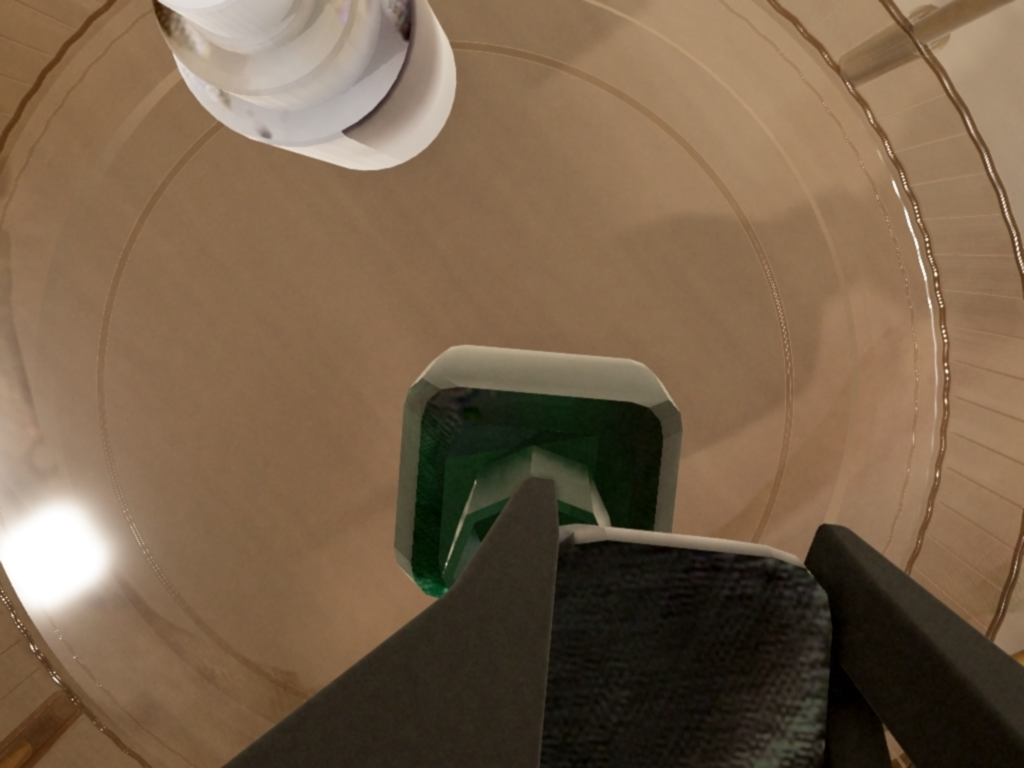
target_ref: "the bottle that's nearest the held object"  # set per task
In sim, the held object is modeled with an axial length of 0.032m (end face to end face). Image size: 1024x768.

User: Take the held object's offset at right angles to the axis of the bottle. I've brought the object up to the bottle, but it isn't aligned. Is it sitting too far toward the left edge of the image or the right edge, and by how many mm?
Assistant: The right edge, 13.1 mm
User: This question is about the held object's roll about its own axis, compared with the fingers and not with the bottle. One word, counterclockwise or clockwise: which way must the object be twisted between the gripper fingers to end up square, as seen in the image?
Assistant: clockwise
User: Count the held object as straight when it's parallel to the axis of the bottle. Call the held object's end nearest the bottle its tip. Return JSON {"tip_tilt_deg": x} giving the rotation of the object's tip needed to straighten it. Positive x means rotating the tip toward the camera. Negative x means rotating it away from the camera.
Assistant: {"tip_tilt_deg": 15}
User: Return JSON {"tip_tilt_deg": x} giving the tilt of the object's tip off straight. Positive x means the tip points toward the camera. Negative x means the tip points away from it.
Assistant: {"tip_tilt_deg": -15}
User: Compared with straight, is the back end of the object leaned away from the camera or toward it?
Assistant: Toward the camera
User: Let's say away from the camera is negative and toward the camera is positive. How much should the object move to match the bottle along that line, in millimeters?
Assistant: +6.4 mm
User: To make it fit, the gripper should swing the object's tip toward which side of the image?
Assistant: Right
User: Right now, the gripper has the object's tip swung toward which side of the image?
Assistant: Left
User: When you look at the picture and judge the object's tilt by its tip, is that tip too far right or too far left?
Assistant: The tip is too far left.
